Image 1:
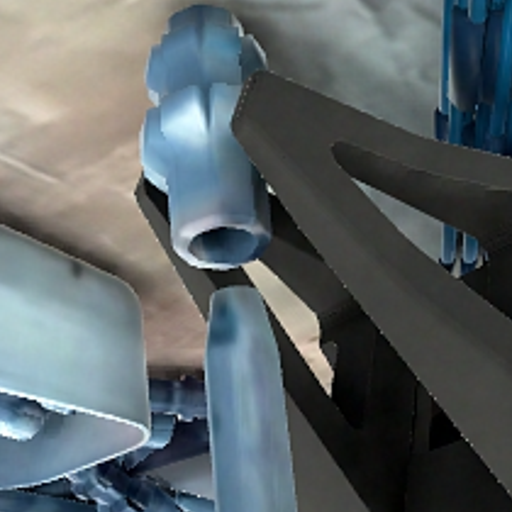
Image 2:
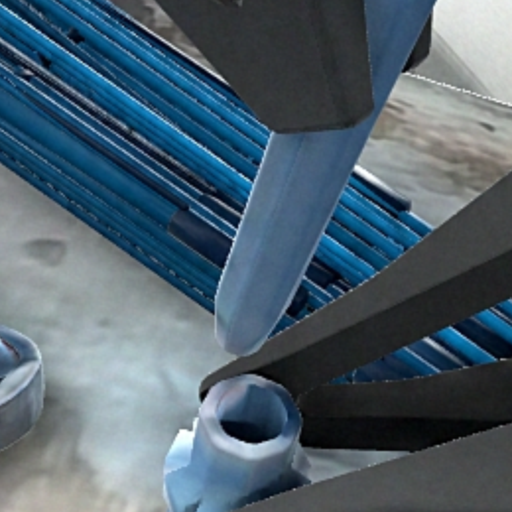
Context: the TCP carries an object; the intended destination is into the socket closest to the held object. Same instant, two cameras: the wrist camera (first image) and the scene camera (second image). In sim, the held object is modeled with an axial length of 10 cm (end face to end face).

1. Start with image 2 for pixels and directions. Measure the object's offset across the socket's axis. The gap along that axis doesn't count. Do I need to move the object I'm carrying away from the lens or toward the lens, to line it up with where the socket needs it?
I need to move it toward the lens.
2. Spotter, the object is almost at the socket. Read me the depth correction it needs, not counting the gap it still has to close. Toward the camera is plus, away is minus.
+4.3 mm
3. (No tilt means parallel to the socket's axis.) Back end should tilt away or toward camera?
away
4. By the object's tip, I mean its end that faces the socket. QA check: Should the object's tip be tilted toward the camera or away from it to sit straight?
The tip should be tilted 5° toward the camera.
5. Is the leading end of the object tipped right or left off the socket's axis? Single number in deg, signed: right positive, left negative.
-6
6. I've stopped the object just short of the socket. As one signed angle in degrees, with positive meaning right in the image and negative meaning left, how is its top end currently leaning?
6°
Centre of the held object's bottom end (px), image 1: (235, 294)
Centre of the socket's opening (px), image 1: (223, 245)
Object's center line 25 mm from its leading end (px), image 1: (252, 472)
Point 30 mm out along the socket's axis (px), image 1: (243, 432)
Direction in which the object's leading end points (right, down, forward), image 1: [-0.11, -0.95, 0.28]
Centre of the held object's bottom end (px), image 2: (239, 335)
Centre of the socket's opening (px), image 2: (251, 413)
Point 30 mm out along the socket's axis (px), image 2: (283, 278)
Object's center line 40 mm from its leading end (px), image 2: (316, 150)
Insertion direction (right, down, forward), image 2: [-0.16, 0.54, 0.82]
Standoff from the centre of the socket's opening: 11.7 mm
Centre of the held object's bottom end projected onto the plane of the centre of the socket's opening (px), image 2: (229, 384)
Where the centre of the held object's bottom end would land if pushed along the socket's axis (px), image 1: (227, 223)
